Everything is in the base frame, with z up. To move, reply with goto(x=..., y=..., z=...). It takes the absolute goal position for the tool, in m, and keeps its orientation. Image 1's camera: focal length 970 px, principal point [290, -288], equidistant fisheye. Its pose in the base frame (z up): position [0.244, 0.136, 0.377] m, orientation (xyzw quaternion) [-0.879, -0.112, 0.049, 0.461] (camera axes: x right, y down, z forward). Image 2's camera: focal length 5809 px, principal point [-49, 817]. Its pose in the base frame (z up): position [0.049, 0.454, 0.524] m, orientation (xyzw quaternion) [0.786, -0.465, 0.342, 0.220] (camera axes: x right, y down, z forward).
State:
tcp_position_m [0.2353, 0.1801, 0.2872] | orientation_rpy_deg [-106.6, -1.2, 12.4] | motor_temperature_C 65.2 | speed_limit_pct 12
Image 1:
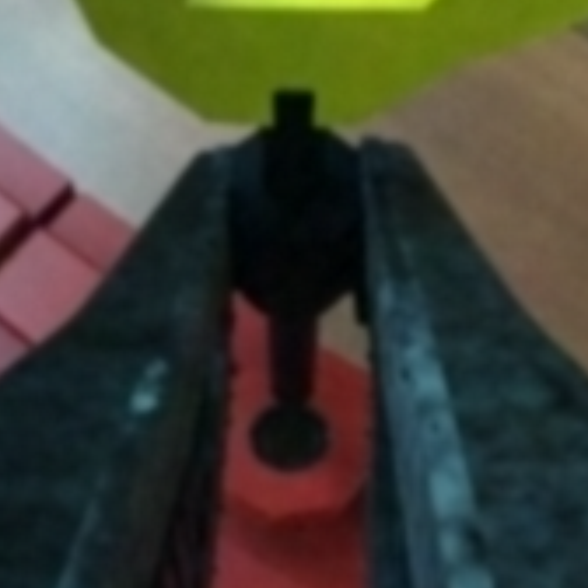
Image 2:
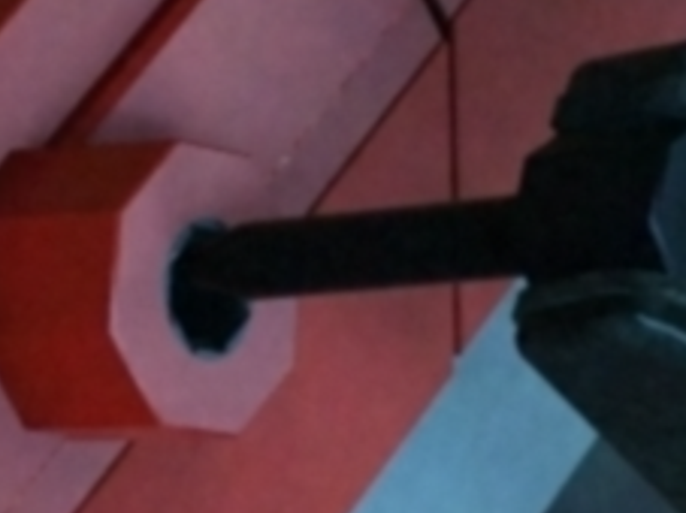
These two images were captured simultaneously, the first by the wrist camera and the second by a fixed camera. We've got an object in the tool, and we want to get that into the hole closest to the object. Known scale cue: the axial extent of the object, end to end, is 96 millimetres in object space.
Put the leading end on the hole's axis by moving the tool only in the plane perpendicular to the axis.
goto(x=0.2361, y=0.1757, z=0.2872)
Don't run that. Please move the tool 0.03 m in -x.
goto(x=0.2053, y=0.1801, z=0.2872)
